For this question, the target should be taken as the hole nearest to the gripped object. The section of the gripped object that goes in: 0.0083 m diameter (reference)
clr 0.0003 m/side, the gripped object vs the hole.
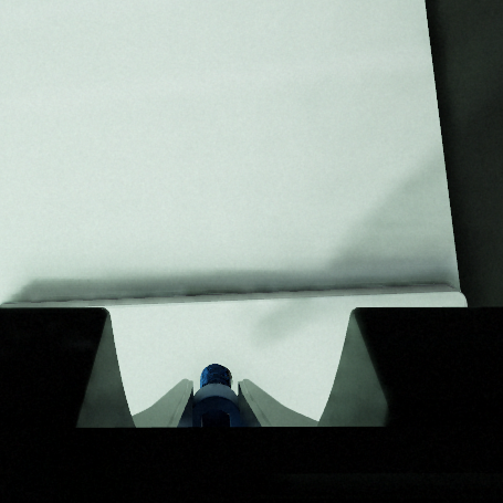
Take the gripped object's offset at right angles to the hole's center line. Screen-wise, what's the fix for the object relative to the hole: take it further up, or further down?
Take it further down on the screen.
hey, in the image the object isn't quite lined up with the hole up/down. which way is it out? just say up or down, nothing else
up
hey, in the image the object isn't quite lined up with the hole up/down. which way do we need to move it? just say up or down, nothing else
down
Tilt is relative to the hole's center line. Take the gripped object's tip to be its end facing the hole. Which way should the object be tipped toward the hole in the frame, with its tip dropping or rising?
dropping
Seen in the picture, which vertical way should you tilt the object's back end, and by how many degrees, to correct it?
Up, 5°
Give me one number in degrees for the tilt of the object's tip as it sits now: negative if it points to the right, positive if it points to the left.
+4°
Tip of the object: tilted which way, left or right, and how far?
4° to the left
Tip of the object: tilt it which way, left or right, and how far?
4° to the right
